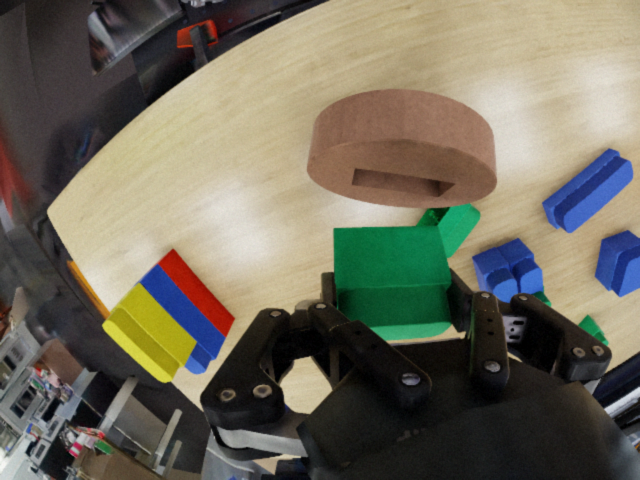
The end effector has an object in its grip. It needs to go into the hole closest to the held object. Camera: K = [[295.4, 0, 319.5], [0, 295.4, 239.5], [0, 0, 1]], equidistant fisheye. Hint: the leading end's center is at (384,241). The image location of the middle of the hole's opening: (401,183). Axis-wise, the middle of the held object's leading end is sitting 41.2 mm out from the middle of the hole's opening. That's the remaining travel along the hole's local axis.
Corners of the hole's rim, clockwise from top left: (354,168), (456,183), (438,197), (351,185)
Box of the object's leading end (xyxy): [333, 225, 438, 256]
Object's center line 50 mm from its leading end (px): (393,318)
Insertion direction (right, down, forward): [0.13, -0.99, 0.12]
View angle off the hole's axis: 71 deg
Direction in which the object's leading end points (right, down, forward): [0.00, -0.83, 0.56]
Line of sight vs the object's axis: 57 deg
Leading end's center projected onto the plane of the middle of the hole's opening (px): (389,178)
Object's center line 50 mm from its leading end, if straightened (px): (374,322)
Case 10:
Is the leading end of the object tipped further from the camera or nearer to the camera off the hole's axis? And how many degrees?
Further, 26 deg
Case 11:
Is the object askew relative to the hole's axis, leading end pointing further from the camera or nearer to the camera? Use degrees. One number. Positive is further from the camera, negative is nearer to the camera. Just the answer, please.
26
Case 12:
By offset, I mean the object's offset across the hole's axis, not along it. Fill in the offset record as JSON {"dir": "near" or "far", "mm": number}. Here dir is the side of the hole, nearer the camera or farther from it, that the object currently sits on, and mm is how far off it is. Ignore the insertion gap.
{"dir": "near", "mm": 9}
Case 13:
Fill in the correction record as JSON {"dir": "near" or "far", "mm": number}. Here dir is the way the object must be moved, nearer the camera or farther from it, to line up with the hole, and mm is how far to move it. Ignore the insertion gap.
{"dir": "far", "mm": 9}
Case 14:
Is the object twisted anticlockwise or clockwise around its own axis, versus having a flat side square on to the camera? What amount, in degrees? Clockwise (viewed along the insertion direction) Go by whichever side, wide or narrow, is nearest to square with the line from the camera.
Clockwise, 12 deg
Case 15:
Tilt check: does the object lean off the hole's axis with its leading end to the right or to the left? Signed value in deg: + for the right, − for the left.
-12
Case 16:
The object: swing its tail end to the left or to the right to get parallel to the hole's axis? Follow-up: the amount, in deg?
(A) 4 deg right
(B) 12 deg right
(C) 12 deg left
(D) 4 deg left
C
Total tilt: 28 deg
